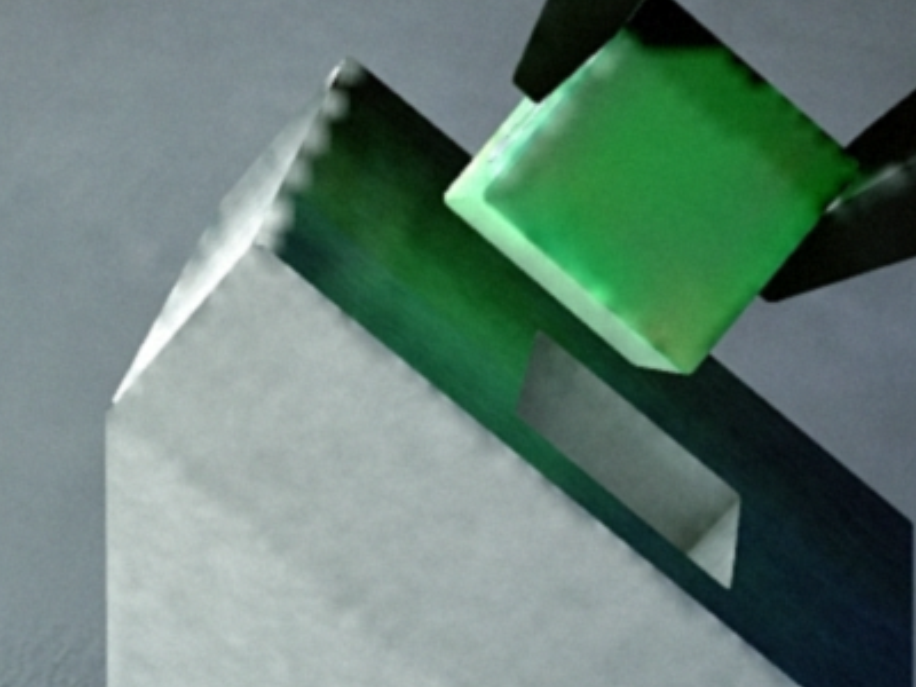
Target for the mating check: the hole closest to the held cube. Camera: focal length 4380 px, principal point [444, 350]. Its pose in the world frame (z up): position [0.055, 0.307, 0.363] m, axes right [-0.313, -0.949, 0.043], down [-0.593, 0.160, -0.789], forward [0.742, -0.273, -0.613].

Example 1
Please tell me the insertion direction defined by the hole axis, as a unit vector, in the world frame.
[0.00, 0.63, -0.77]

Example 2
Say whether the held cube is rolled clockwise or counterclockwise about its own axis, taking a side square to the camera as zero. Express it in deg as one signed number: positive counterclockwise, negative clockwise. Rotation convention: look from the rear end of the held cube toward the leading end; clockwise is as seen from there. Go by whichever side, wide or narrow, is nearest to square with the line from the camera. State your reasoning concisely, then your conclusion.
Across its leading end, its midline runs from [458, 198] to [662, 373]
Square to the camera, that would run from [456, 199] to [665, 373]
So it's rolled about 8° counterclockwise
Answer: +8

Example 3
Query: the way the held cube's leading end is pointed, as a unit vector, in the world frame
[-0.31, 0.75, -0.59]

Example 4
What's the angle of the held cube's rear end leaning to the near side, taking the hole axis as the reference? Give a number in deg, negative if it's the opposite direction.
-21

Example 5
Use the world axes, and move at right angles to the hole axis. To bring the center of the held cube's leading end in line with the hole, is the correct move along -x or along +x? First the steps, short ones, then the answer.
Move right ≈ 16.7 mm, along [-0.65, -0.59, -0.48]
Move to the far side ≈ 3.3 mm, along [0.76, -0.50, -0.41]
x: 16.7 × -0.65 + 3.3 × 0.76 = -8.3 mm
Answer: -x

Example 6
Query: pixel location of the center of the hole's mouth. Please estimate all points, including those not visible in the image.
[631, 456]

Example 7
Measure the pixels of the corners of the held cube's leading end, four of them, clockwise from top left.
[438, 198], [479, 197], [689, 378], [637, 368]

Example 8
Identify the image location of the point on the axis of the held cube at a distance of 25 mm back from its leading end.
[720, 95]

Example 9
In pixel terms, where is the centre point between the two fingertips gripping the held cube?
[629, 168]

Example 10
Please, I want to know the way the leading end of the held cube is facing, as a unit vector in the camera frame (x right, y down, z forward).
[-0.64, 0.77, -0.07]

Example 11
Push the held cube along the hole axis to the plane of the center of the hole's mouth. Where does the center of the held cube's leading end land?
[502, 351]
